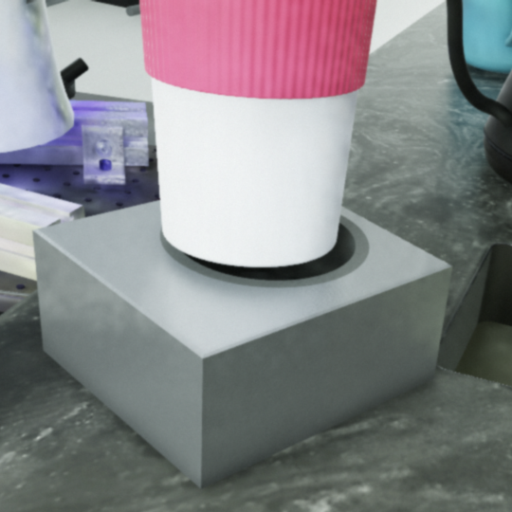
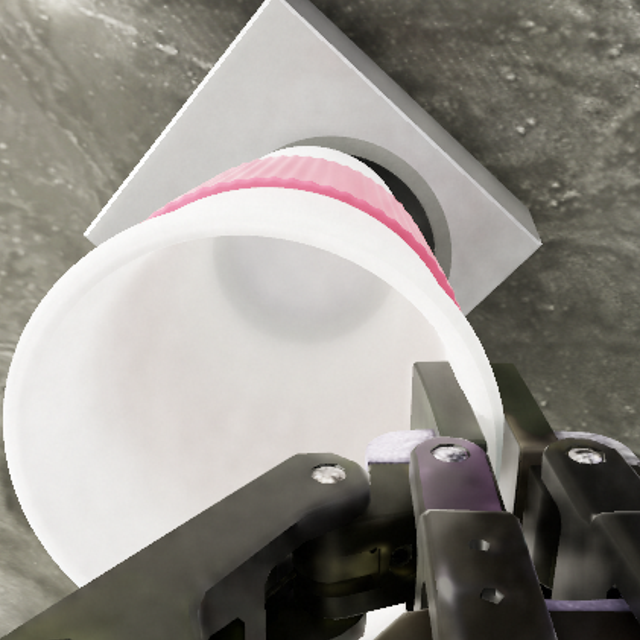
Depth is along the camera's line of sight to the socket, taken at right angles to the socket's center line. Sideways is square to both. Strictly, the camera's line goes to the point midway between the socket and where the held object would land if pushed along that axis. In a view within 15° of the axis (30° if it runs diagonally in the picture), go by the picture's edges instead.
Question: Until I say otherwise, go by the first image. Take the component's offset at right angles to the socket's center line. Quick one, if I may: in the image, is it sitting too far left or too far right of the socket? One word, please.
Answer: left

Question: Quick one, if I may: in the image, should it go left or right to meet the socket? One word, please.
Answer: right

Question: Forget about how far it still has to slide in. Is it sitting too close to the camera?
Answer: Yes

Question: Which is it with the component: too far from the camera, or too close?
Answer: Too close to the camera, 7 mm.

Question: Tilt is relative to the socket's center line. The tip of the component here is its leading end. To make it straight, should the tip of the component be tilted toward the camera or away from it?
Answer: The tip should be tilted 5° away from the camera.

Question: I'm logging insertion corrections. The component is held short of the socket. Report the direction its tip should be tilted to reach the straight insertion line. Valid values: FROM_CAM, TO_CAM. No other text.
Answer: FROM_CAM
